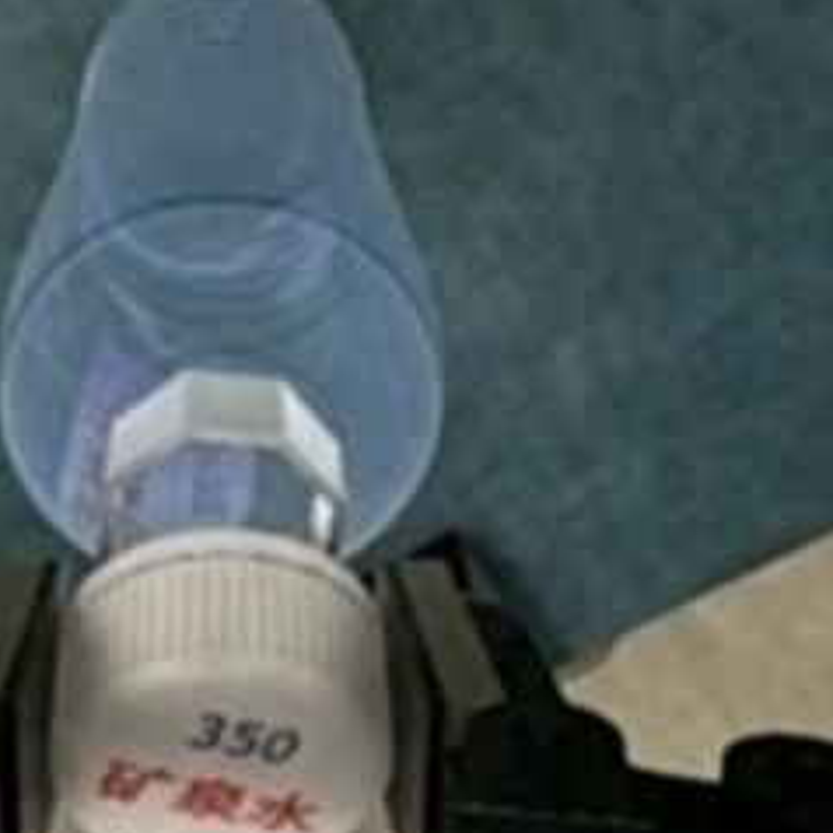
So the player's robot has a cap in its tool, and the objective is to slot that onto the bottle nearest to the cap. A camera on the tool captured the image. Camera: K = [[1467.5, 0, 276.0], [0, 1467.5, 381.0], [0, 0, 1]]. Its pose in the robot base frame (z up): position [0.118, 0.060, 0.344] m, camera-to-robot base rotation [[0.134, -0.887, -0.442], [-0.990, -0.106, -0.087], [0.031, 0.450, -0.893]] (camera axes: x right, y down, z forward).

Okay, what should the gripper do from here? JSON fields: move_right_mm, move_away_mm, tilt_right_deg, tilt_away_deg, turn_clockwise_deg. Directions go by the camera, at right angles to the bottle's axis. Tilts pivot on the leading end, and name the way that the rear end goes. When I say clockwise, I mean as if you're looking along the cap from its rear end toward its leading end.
{"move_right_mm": -0.1, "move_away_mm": -6.6, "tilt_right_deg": 0, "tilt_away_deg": -12, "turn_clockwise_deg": 0}
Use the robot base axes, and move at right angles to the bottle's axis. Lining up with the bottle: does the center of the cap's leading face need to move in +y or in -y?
+y
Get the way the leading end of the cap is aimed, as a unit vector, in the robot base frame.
[0.20, 0.03, -0.98]
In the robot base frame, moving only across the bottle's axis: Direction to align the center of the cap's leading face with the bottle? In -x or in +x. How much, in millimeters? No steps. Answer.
6.5 mm +x
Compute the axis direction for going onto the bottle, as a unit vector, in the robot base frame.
[0.00, 0.00, -1.00]
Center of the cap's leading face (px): (221, 642)
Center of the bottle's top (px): (221, 535)
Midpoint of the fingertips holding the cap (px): (221, 668)
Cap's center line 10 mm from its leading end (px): (221, 720)
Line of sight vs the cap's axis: 49°
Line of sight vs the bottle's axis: 33°
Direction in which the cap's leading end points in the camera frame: [-0.03, -0.62, 0.78]
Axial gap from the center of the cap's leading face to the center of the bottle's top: 10.0 mm
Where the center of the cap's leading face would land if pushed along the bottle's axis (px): (222, 587)
